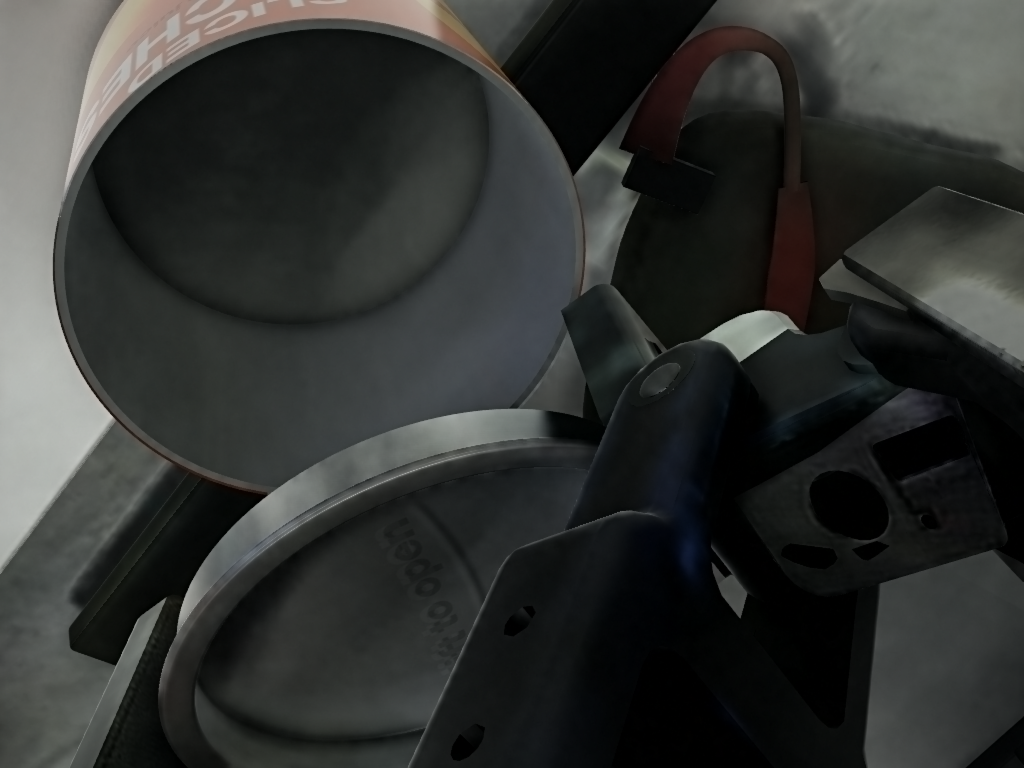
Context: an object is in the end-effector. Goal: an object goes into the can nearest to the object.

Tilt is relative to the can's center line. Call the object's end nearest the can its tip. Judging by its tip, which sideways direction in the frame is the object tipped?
Left
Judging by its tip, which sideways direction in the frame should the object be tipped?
Right
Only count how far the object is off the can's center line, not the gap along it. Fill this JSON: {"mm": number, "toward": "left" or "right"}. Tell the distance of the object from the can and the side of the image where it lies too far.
{"mm": 2, "toward": "right"}
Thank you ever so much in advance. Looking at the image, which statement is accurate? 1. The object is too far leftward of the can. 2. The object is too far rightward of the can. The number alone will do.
2
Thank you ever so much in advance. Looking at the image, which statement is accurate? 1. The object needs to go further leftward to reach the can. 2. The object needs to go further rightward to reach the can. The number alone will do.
1
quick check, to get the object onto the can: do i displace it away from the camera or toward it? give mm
toward the camera, 31 mm
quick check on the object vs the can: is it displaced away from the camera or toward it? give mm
away from the camera, 31 mm
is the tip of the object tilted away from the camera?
no
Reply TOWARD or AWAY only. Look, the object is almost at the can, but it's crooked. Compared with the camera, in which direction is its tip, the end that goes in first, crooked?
TOWARD
